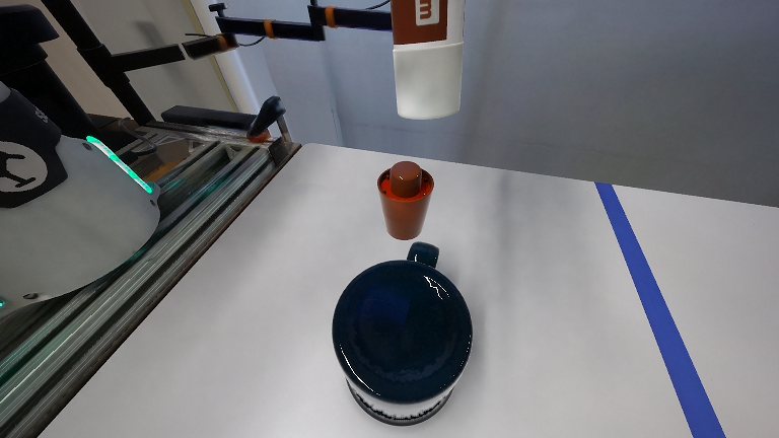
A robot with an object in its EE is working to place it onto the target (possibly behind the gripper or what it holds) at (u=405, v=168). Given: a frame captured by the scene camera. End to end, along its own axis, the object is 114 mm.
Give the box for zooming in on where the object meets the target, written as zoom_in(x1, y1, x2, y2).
zoom_in(300, 0, 610, 310)
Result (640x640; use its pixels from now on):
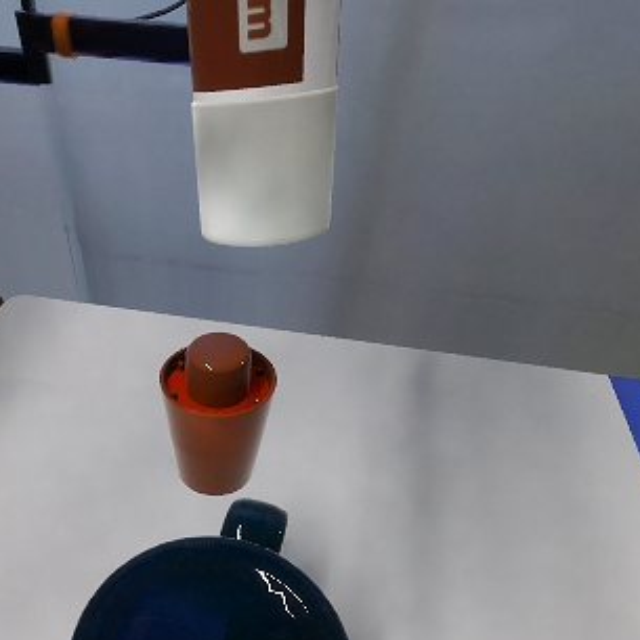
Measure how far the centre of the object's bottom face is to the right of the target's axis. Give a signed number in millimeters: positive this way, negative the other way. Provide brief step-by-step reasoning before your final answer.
Bottom at [264, 229], target at [218, 348]
Gap along the axis ≈ 15.4 mm
Pushed straight on, it lands at [255, 322]
Its miss has a component of 35.4 px to the right
Scale that way ≈ 6.35 px/mm
Offset = 35.4 / 6.35 = 5.6 mm
=> +5.6
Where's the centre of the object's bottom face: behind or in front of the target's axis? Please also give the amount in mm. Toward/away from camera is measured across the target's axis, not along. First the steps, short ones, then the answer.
Bottom at [264, 229], target at [218, 348]
Gap along the axis ≈ 15.4 mm
Pushed straight on, it lands at [255, 322]
Its miss has a component of 28.0 px away from the viewer
Scale that way ≈ 3.74 px/mm
Offset = 28.0 / 3.74 = 7.5 mm
=> behind, 7.5 mm
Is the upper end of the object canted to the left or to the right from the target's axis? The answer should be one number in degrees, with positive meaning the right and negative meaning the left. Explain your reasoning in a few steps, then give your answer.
Bottom at [264, 229]
20 mm back along its center line: [262, 52]
If it were straight, that would be at [280, 54]
The difference has a component of 17.1 px to the left
At about 8.73 px/mm, that's 17.1 / 8.73 = 2.0 mm
Its upper end leans asin(2.0 / 20) = 6° that way, so its bottom points to the right
=> -6
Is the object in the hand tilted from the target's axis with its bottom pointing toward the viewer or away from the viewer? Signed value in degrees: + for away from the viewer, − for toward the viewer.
-11
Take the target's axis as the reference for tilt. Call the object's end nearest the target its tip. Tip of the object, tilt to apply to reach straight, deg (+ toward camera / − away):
-11°
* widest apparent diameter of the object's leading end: 128 px
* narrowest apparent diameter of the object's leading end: 33 px
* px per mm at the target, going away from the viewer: 4.0
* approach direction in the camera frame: [0.02, 0.67, 0.74]
